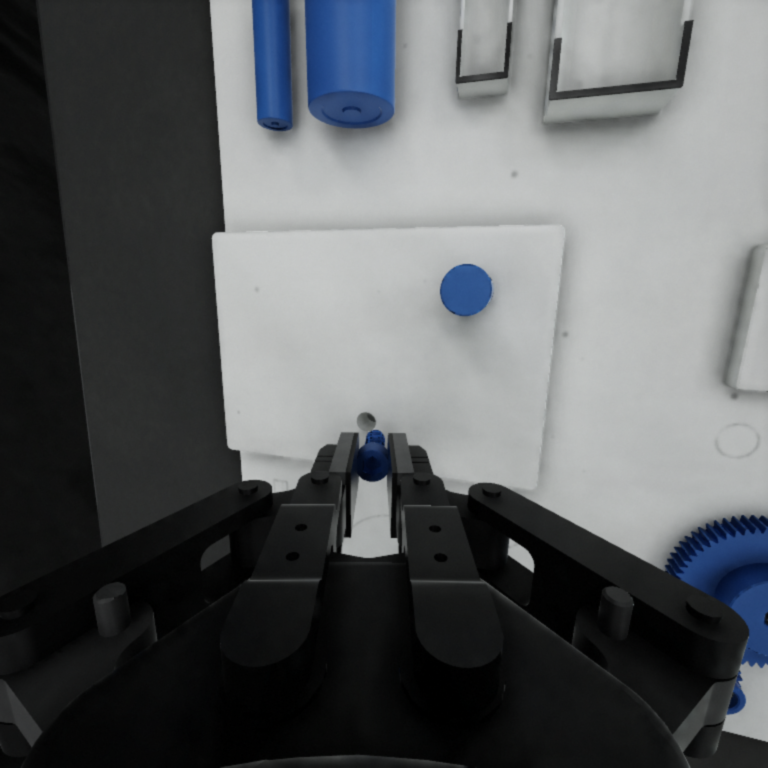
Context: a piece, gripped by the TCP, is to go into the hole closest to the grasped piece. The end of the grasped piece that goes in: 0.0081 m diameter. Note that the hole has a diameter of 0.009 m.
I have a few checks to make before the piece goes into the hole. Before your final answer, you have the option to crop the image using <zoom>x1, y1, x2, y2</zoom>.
<zoom>350, 390, 450, 490</zoom>
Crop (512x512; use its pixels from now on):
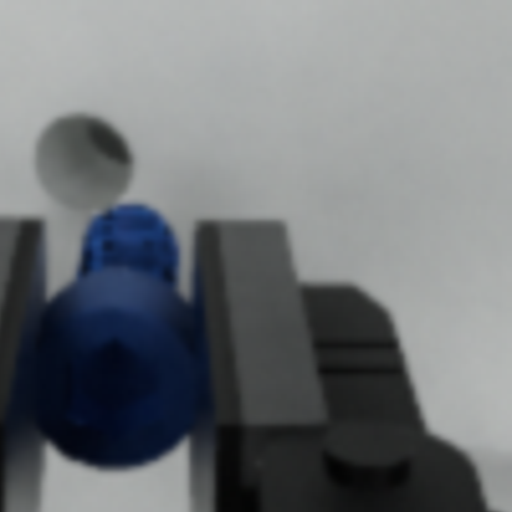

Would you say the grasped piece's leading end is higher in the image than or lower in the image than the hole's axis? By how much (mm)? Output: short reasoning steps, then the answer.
Leading end at (130, 248), hole at (82, 164)
Gap along the axis ≈ 8.9 mm
Pushed straight in, it lands at (159, 214)
Its miss has a component of 43.2 px toward the bottom of the picture
Scale that way ≈ 10.72 px/mm
Offset = 43.2 / 10.72 = 4.0 mm
Final answer: 4.0 mm lower

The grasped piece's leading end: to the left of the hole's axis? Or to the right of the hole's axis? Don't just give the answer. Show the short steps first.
Leading end at (130, 248), hole at (82, 164)
Gap along the axis ≈ 8.9 mm
Pushed straight in, it lands at (159, 214)
Its miss has a component of 77.6 px to the right
Scale that way ≈ 10.82 px/mm
Offset = 77.6 / 10.82 = 7.2 mm
Final answer: Right

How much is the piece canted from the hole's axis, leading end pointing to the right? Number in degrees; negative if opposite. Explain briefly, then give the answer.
Leading end at (130, 248)
20 mm back along its center line: (119, 345)
If it were straight, that would be at (54, 339)
The difference has a component of 62.6 px to the right
At about 12.74 px/mm, that's 62.6 / 12.74 = 4.9 mm
Its tail end leans asin(4.9 / 20) = 14° that way, so its leading end points to the left
Final answer: -14
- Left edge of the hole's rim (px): (34, 160)
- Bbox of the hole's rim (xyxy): [35, 116, 130, 212]
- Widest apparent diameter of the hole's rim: 101 px
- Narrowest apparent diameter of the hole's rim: 91 px
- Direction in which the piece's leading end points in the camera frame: [0.02, -0.23, 0.97]
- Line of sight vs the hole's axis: 25°
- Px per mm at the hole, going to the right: 10.7
